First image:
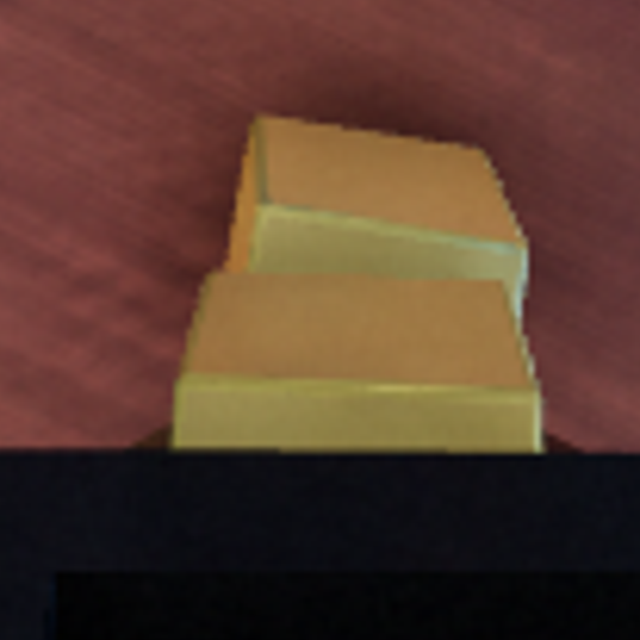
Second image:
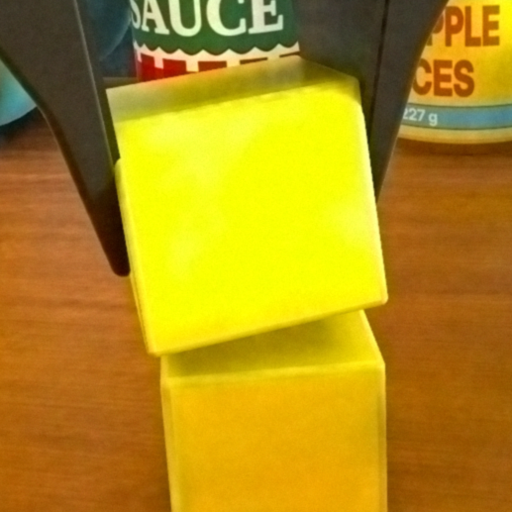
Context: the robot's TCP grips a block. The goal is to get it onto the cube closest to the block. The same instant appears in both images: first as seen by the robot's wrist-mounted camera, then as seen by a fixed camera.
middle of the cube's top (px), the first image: [370, 373]
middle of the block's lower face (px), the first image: [350, 431]
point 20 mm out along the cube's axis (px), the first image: [392, 483]
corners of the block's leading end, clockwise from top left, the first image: [201, 267], [509, 277], [506, 601], [187, 590]
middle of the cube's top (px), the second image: [263, 317]
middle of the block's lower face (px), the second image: [249, 294]
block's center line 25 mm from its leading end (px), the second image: [220, 115]
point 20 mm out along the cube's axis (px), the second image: [256, 184]
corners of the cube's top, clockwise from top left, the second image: [160, 280], [347, 264], [388, 363], [158, 383]
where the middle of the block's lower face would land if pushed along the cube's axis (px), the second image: [251, 329]
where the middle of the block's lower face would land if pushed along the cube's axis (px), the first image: [346, 403]

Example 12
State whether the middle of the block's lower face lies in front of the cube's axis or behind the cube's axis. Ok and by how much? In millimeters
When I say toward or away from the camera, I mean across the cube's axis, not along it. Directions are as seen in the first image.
behind, 2.3 mm

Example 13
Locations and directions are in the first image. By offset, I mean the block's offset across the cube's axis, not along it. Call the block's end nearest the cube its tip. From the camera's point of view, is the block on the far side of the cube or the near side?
The far side

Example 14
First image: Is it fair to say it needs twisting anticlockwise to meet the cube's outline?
No

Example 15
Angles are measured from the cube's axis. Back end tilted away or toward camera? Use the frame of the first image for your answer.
toward

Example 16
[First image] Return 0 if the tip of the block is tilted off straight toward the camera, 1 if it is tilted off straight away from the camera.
1

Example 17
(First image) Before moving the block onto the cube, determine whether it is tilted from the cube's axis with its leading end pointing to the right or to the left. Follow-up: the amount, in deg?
right, 3°

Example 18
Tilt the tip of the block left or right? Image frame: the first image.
Left

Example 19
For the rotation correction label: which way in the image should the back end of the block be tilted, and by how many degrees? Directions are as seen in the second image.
Right, 6°

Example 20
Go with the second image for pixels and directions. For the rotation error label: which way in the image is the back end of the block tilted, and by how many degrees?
Left, 6°

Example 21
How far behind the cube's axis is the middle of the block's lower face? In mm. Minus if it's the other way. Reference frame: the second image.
-3.3
